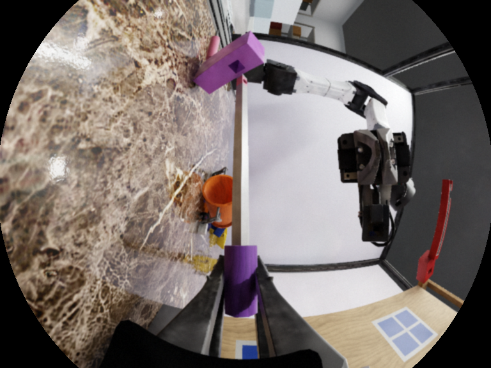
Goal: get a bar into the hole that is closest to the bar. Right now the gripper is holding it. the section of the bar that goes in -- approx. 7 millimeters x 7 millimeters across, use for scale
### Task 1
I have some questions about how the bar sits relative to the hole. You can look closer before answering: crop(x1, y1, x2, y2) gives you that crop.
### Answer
crop(180, 20, 280, 120)
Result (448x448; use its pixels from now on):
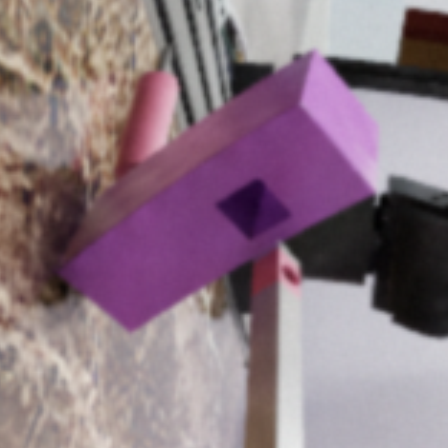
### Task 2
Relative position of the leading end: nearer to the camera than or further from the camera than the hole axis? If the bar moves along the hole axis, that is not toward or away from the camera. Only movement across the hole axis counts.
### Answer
Further
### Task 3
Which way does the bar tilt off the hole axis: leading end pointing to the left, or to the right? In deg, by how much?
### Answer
5.4 degrees left
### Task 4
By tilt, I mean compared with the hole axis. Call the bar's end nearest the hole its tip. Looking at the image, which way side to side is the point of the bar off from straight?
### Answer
Left
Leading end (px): (276, 246)
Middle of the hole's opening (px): (253, 209)
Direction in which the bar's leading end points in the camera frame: [0.00, -0.93, 0.36]
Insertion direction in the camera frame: [0.09, -0.93, 0.36]
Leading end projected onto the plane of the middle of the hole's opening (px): (277, 241)
